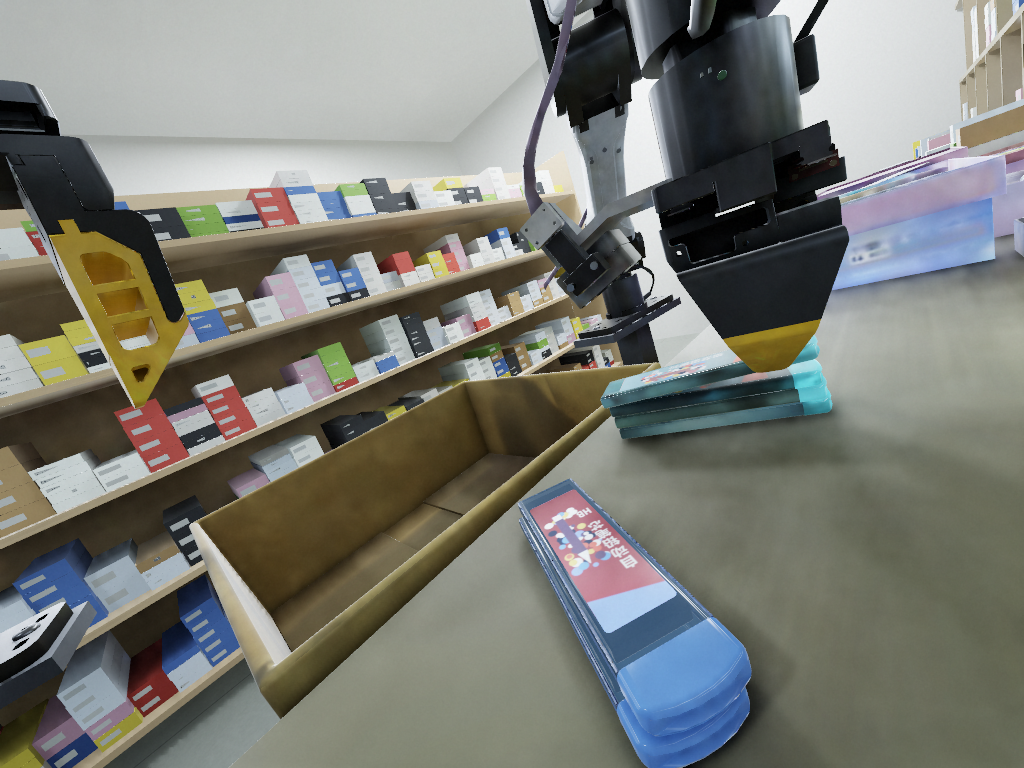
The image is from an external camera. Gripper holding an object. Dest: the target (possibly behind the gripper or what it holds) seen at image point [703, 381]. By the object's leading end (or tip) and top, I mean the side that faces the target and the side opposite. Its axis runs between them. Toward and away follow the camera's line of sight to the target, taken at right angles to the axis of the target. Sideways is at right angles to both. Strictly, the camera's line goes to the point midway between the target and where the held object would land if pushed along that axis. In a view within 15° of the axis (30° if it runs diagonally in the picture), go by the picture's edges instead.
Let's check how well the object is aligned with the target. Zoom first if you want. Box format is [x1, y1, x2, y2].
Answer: [510, 200, 890, 580]
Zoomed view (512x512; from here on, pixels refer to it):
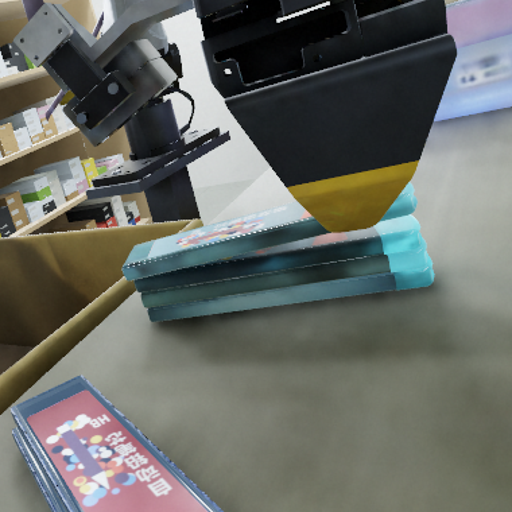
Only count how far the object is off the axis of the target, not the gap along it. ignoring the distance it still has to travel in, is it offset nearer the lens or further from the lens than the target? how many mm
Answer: nearer the lens, 8 mm
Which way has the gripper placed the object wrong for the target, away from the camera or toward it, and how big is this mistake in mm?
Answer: Toward the camera, 8 mm.
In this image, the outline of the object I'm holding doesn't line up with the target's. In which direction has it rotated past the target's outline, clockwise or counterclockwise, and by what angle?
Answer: Clockwise, 2°.
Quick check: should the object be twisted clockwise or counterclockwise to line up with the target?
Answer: counterclockwise
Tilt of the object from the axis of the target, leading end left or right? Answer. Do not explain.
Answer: right
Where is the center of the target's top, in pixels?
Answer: [260, 244]
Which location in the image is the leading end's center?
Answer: [256, 239]
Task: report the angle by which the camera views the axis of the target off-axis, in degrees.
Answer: 70 deg
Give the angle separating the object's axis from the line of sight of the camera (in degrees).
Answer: 70 deg
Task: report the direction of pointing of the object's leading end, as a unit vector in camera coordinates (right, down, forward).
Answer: [0.40, 0.90, 0.19]
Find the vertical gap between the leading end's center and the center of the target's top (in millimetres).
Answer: 6 mm
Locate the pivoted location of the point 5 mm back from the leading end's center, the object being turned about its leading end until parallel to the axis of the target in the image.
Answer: [253, 229]
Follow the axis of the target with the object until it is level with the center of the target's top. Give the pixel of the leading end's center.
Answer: [258, 251]
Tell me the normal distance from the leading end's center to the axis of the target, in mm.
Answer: 8 mm
